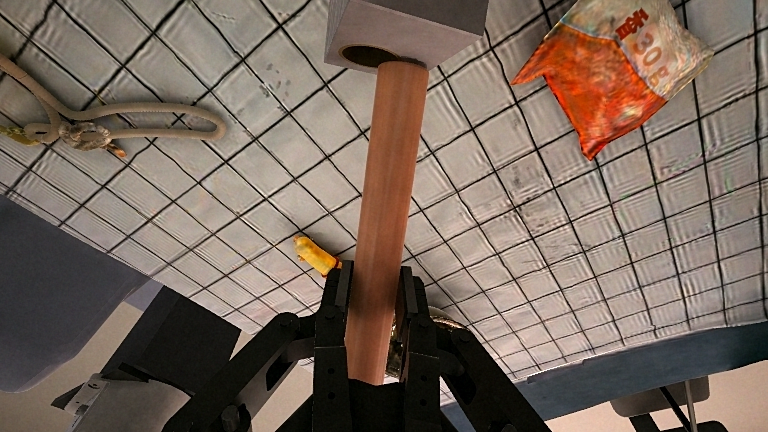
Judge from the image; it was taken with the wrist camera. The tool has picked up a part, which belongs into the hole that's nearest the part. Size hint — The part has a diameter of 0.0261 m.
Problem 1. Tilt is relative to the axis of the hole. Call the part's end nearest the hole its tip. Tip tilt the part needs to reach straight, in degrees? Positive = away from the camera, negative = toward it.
+2.7°

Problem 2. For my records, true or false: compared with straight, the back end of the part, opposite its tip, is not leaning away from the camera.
False

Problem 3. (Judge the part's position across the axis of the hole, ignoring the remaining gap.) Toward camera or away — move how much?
4 mm toward the camera.

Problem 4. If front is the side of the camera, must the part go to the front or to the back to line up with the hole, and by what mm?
To the front, 4 mm.

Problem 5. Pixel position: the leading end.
[403, 68]

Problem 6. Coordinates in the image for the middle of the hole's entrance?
[370, 57]

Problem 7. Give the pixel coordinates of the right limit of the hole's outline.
[398, 61]

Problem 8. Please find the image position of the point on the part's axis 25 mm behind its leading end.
[397, 119]

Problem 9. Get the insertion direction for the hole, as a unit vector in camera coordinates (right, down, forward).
[0.13, -0.98, -0.12]

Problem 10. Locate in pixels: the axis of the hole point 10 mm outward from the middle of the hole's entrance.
[367, 78]

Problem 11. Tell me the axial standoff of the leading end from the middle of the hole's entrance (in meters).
0.002

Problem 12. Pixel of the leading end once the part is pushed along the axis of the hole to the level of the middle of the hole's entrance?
[404, 65]

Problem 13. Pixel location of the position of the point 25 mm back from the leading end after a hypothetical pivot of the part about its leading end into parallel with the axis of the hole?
[397, 119]
